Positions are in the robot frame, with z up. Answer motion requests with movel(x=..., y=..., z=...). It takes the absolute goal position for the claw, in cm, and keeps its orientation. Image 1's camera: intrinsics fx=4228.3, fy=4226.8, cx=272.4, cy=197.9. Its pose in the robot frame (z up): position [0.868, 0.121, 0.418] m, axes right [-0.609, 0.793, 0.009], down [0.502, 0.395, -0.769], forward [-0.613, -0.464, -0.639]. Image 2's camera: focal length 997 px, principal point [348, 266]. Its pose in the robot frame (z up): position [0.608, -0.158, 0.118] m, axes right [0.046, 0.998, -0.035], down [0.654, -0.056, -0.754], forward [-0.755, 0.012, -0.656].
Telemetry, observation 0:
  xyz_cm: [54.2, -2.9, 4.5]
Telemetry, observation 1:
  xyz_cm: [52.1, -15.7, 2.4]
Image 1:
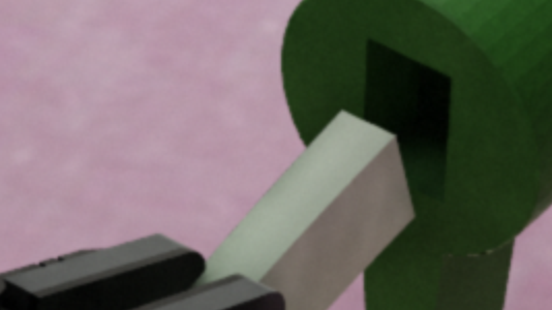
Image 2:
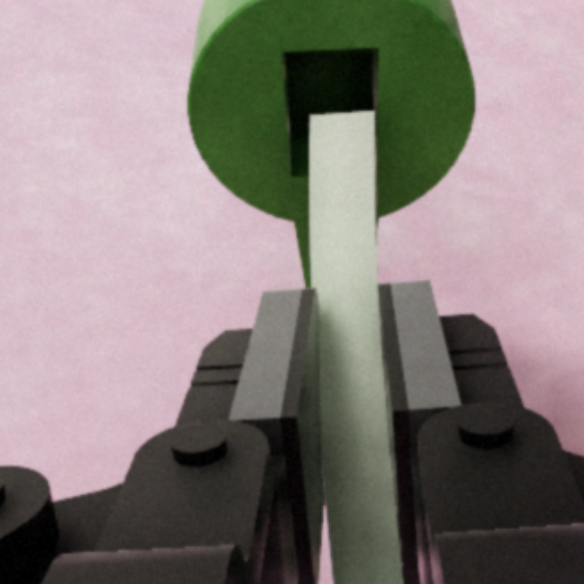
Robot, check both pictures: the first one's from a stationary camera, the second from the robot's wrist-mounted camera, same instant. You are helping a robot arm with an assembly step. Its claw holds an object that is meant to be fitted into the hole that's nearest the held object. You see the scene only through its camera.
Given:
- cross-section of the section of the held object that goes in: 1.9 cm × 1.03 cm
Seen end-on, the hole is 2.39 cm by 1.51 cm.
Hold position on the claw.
movel(x=52.1, y=-15.7, z=2.4)

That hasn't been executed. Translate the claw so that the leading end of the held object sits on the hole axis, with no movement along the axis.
movel(x=52.1, y=-15.9, z=2.6)

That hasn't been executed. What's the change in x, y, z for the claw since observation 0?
[-2.1, -12.8, -2.1]
